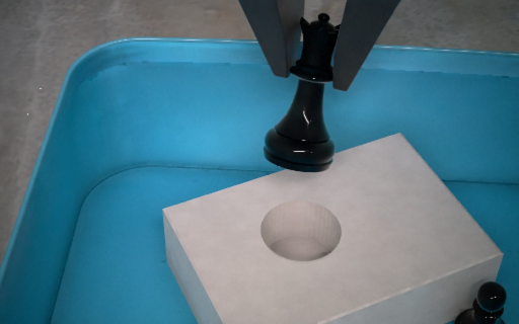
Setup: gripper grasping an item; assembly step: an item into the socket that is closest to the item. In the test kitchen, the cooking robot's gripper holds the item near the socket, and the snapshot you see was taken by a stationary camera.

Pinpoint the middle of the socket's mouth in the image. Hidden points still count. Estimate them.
(301,230)

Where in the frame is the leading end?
(296,160)

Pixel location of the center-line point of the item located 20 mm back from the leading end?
(309,91)

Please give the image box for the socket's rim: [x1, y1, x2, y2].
[260, 200, 341, 261]

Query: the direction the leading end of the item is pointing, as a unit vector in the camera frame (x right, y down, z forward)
[-0.16, 0.93, 0.32]

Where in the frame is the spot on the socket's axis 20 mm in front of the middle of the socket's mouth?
(304,182)

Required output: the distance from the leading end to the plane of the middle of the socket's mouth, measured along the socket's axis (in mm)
25 mm

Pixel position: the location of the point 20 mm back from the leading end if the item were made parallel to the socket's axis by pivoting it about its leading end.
(300,105)

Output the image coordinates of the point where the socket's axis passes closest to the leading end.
(305,170)

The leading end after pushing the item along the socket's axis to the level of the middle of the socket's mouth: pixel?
(293,220)

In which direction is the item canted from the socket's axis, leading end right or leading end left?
left

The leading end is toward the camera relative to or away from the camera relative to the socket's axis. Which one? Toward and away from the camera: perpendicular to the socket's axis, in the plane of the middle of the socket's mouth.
away

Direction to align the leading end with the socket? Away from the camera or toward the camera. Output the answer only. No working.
toward

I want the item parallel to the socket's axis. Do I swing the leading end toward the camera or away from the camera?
away

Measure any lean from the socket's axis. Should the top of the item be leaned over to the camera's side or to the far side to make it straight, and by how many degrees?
To the camera's side, 26 degrees.

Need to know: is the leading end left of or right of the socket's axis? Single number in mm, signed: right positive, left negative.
-2
